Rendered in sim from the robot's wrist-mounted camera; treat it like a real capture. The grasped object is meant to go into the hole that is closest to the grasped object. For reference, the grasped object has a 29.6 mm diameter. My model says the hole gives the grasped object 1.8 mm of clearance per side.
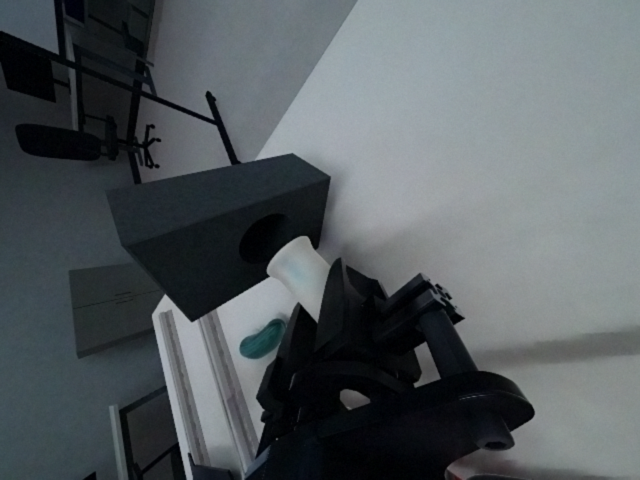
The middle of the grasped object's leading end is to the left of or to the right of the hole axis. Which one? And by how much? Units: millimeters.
2.0 mm right
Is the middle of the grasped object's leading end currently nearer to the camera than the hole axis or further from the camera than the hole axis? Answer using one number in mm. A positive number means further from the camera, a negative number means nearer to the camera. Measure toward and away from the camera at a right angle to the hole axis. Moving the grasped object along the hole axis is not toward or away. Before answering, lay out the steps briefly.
Leading end at (288, 254), hole at (269, 240)
Gap along the axis ≈ 9.4 mm
Pushed straight in, it lands at (278, 244)
Its miss has a component of 9.6 px further from the camera
Scale that way ≈ 1.08 px/mm
Offset = 9.6 / 1.08 = 8.9 mm
Answer: 8.9
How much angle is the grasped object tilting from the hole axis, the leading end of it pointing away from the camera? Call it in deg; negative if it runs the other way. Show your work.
If it were straight, the grasped object would be seen about 59° from end-on
It's seen about 72° from end-on
Its back end leans 72 - 59 = 13° further from the camera, so its leading end points nearer to the camera
Answer: -13
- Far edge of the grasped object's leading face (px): (292, 260)
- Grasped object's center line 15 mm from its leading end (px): (306, 274)
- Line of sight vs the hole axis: 52°
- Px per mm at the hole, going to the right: 1.9
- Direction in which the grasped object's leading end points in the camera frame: [-0.69, -0.68, 0.25]
